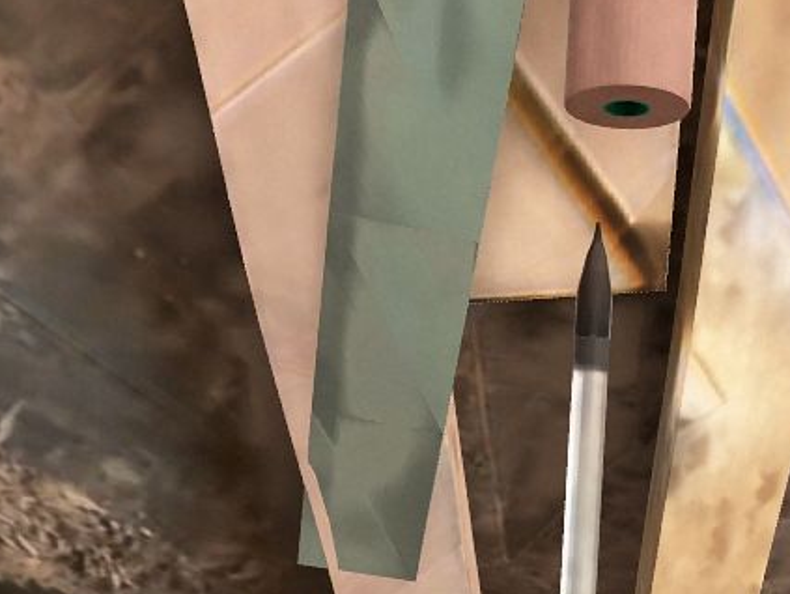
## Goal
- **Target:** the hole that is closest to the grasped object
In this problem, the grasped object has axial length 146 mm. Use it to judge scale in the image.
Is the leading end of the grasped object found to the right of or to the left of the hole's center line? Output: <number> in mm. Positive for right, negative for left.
-4.5
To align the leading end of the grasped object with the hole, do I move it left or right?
right
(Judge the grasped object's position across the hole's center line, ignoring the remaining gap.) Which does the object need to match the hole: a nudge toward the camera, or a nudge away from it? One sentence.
It needs a nudge toward the camera.
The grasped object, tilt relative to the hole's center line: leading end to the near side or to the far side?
far side
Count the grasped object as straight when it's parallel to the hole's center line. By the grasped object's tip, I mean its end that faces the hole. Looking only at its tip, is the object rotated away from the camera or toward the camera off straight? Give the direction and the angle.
Away from the camera, 3.3°
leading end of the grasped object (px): (598, 222)
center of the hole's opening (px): (626, 108)
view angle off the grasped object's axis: 75.5°
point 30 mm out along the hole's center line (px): (618, 252)
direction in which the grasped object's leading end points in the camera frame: [0.06, -1.00, 0.04]
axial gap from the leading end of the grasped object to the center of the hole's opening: 23.3 mm
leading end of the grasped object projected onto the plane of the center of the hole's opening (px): (604, 113)
